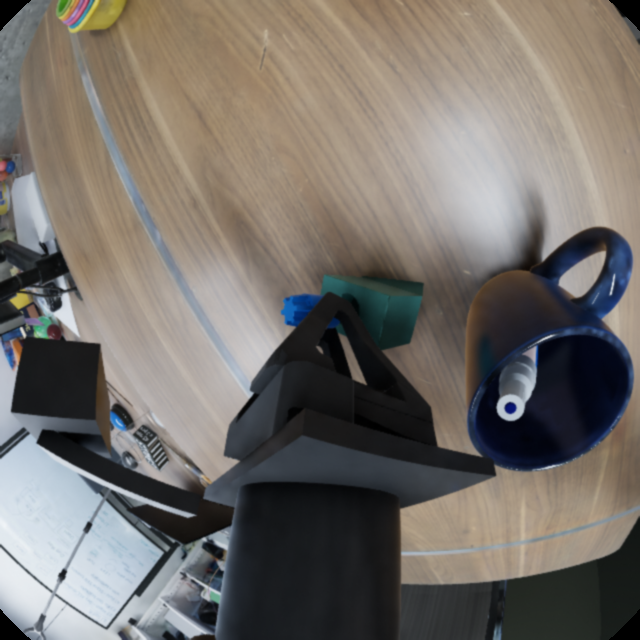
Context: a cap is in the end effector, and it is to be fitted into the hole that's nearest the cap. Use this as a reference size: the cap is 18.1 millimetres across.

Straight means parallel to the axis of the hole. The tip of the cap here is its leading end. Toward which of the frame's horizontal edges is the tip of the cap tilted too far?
Toward the bottom edge
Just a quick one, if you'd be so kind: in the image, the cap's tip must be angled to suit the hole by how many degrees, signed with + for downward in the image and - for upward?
-4.5°
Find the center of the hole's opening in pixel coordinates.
[346, 309]
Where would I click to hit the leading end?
[332, 312]
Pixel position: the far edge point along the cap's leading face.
[322, 312]
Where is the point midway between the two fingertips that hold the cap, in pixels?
[330, 310]
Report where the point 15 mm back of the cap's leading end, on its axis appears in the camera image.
[310, 311]
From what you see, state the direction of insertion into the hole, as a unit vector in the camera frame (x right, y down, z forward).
[0.73, -0.06, 0.69]
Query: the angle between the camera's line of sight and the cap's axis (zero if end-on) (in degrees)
49.7°
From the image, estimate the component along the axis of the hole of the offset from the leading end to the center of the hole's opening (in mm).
12.2 mm
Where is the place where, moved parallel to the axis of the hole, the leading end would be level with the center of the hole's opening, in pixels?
[346, 311]
